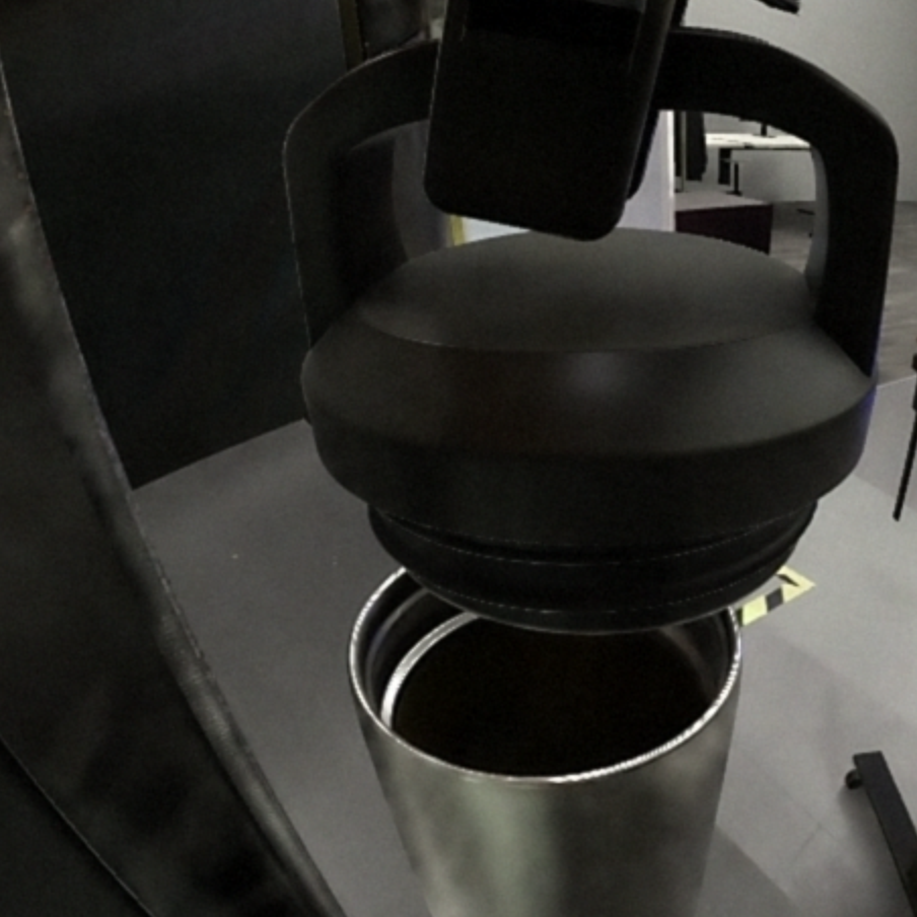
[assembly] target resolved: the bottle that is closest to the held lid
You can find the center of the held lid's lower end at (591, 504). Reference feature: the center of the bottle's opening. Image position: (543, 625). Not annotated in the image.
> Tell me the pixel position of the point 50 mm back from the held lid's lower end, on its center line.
(585, 171)
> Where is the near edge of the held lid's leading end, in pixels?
(606, 642)
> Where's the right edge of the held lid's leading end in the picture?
(788, 502)
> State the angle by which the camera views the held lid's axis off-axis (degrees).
57°
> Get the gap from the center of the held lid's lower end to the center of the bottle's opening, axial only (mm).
30.3 mm
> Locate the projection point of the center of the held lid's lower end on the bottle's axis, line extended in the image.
(532, 483)
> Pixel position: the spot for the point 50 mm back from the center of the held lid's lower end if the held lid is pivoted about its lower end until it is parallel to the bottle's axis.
(580, 171)
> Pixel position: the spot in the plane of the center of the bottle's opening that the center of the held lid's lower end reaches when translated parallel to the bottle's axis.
(594, 649)
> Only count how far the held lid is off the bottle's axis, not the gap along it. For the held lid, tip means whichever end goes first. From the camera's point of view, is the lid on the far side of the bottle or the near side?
The near side
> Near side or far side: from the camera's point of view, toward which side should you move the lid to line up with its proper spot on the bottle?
Far side
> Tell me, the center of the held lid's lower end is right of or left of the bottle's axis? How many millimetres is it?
right, 9.1 mm
